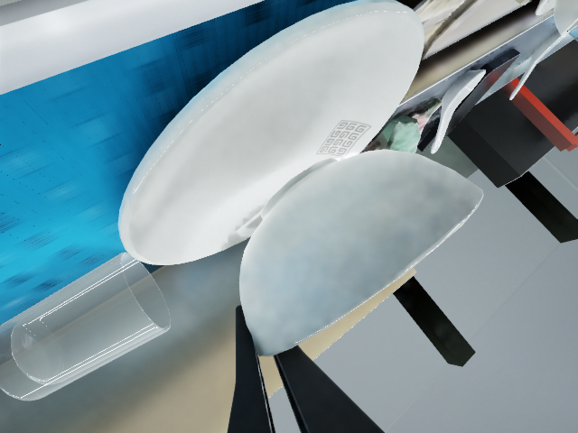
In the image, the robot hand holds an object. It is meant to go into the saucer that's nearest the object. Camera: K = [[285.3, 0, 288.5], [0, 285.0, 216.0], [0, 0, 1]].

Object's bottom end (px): x=298, y=189
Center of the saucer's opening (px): x=287, y=172
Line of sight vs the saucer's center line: 71 degrees
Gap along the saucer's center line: 10.6 mm
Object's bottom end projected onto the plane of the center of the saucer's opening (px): x=285, y=173
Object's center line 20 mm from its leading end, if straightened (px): x=323, y=221

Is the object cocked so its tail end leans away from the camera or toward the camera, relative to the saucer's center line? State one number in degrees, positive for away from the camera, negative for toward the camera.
+1

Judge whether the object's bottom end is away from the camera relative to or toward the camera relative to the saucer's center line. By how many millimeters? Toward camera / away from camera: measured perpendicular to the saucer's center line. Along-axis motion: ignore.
1.4 mm toward
